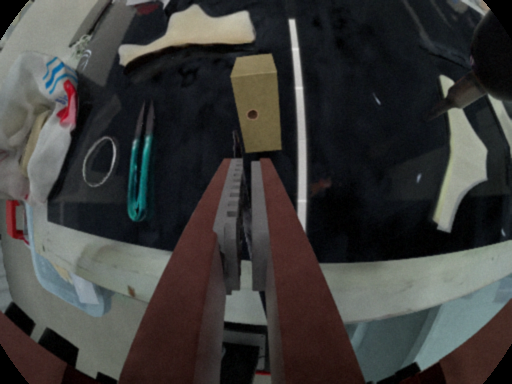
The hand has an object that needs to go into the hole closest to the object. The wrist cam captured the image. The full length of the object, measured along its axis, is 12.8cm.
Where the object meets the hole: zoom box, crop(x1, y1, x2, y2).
crop(190, 80, 290, 180)
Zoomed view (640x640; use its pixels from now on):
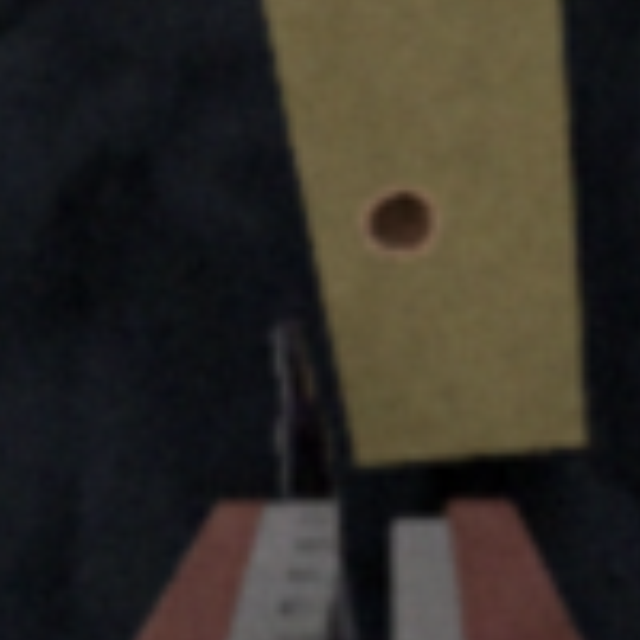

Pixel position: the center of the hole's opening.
(401, 222)

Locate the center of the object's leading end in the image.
(287, 330)

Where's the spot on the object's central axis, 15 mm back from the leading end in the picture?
(312, 480)

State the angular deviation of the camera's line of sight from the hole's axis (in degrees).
30°

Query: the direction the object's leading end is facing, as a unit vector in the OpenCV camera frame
[-0.18, -0.87, 0.46]

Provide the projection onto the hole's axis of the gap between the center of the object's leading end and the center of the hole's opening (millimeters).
5.4 mm

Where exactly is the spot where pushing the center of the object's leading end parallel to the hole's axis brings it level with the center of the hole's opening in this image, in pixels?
(292, 292)

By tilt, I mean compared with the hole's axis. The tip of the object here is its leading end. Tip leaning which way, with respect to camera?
Toward the camera.

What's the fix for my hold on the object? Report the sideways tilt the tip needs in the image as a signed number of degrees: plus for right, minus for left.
11°

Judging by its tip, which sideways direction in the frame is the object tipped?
Left

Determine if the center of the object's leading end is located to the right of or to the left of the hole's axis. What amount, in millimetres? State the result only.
Left, 8.0 mm

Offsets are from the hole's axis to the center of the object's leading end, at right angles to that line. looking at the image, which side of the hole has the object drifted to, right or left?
left

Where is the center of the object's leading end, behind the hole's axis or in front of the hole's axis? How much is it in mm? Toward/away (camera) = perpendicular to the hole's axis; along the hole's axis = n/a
Behind, 7.3 mm
